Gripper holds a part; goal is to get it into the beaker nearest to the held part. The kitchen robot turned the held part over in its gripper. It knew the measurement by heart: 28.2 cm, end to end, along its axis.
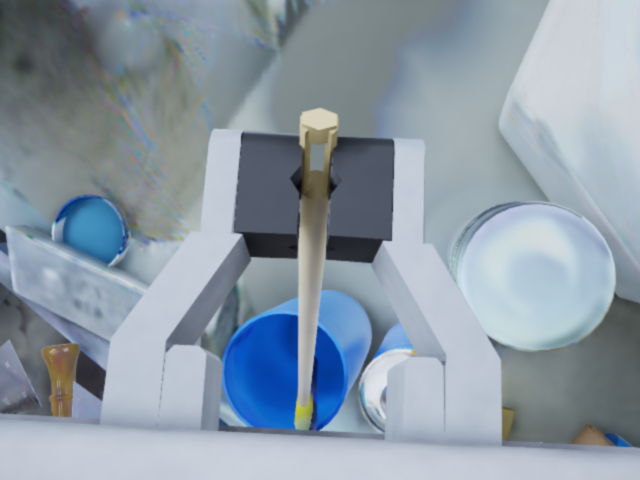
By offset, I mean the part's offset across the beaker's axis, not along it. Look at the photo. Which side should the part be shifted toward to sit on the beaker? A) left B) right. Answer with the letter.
A
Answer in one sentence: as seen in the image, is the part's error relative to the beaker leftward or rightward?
Its error is rightward.
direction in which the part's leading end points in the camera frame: [-0.03, 0.37, 0.93]
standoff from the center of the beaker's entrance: 23 mm
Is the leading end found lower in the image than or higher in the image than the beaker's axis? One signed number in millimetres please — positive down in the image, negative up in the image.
+9
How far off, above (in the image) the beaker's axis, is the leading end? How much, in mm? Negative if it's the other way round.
-9
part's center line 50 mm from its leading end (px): (304, 385)
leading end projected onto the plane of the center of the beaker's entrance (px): (311, 391)
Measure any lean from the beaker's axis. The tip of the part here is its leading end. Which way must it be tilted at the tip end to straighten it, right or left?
right
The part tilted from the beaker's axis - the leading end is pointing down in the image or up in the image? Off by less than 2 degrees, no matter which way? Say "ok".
down
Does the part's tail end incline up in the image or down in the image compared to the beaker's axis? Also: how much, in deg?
up, 23 degrees
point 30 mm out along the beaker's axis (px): (270, 387)
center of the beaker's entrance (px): (283, 375)
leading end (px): (303, 401)
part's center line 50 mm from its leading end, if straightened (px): (282, 429)
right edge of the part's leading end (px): (309, 402)
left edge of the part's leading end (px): (297, 401)
